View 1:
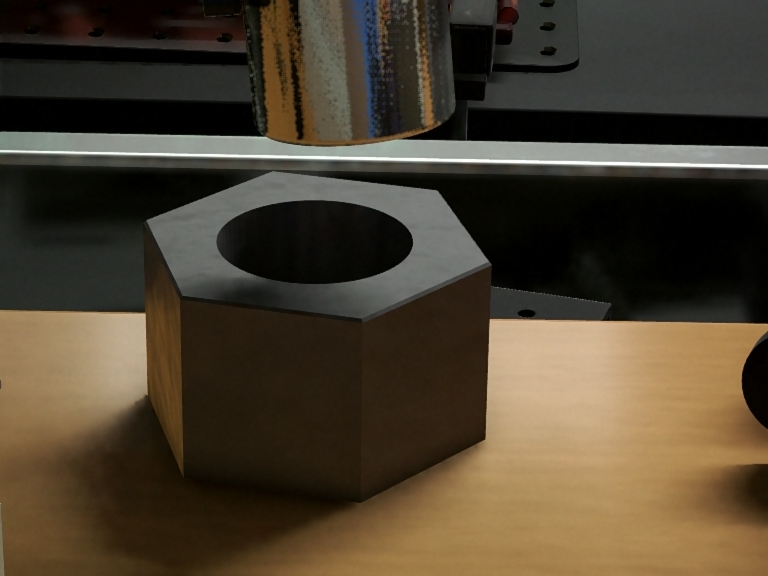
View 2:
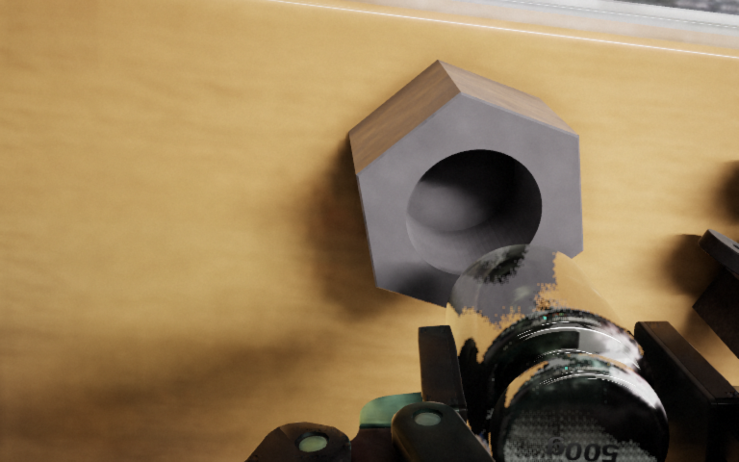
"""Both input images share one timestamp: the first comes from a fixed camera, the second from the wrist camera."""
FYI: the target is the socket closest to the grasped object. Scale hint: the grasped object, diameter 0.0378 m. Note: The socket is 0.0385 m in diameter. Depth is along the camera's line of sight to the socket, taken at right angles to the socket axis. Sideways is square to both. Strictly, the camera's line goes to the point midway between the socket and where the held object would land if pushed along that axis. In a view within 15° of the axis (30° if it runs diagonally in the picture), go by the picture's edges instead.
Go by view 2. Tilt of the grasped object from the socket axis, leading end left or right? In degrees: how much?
Right, 1°
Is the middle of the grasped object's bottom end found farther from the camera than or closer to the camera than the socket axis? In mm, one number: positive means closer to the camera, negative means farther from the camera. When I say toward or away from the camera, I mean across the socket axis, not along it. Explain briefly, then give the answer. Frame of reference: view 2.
View 2: leading end at [520, 313], socket at [474, 214]
View 1: leading end at [355, 120], socket at [314, 240]
Let g be the gap along the axis, d the offset away from view 2's camera, and s the offset to the right in view 2
s ≈ -0.7 mm
In view 2 it looks 27.4 mm out along the axis: 0.45 g + 0.89 d = 27.4
In view 1 it looks 22.6 mm out along the axis: 0.9 g - 0.36 d + 0.23 s = 22.6
Solving: g = 31.3 mm, d = 15.0 mm
Final answer: -15.0
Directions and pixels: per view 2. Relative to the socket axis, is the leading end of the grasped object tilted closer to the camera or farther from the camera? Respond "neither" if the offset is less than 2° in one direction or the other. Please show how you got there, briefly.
If it were straight, the grasped object would be seen about 35° from end-on
It's seen about 26° from end-on
Its rear end leans 35 - 26 = 9° closer to the camera, so its leading end points farther from the camera
Final answer: Farther
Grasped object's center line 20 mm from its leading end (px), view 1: [346, 15]
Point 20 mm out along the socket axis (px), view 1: [315, 146]
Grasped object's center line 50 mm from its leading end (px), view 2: [569, 419]
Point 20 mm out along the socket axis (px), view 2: [489, 246]
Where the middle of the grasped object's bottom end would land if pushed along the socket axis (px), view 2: [492, 257]
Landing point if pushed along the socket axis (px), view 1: [353, 269]
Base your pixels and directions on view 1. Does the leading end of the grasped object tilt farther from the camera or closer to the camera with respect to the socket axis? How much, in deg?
Closer, 8°
